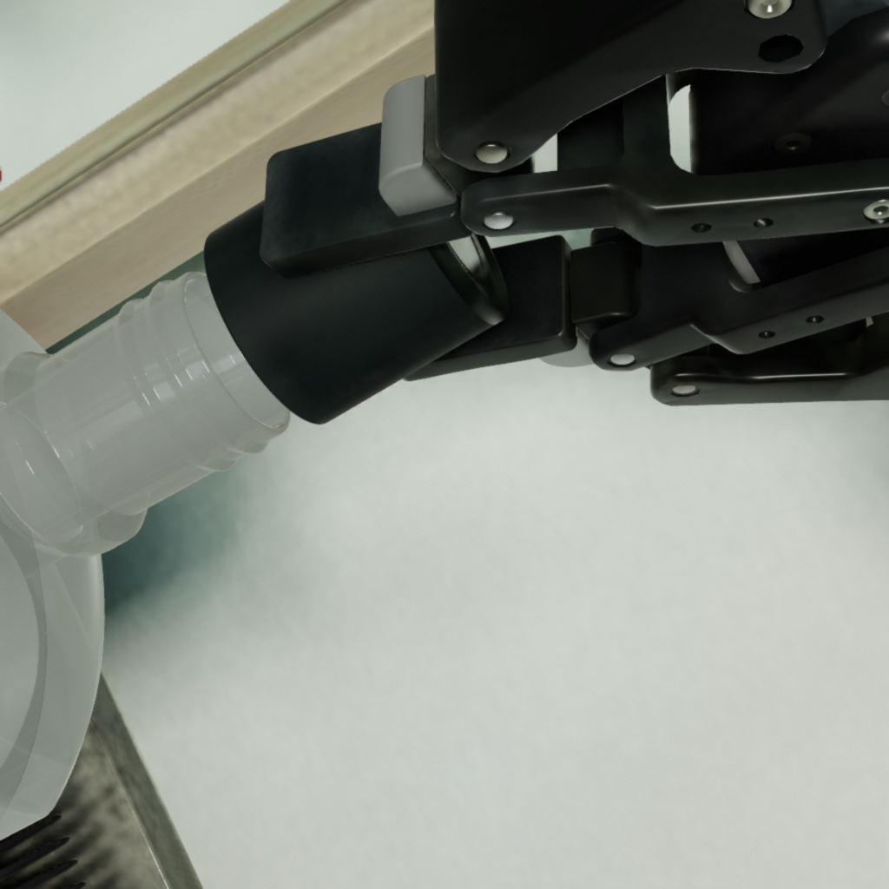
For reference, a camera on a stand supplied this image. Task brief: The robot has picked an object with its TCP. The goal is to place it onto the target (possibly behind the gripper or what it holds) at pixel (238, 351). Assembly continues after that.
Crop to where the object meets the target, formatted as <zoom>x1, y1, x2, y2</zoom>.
<zoom>120, 230, 490, 600</zoom>
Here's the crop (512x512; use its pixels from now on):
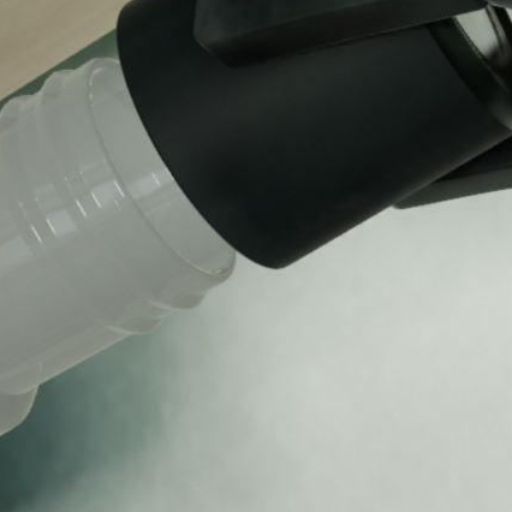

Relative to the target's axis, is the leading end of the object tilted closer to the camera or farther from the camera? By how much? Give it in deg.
farther, 1°

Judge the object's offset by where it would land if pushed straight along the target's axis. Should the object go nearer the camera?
Yes

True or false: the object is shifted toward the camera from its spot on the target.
False

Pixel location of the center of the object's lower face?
(207, 136)

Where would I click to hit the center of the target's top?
(164, 167)

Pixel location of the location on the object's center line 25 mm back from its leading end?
(362, 44)

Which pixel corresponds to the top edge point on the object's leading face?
(126, 1)

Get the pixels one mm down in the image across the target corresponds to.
7.5

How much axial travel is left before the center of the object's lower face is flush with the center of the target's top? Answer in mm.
6.3 mm

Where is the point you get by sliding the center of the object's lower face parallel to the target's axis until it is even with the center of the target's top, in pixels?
(169, 158)

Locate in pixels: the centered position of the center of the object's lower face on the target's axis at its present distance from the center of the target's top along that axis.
(203, 145)
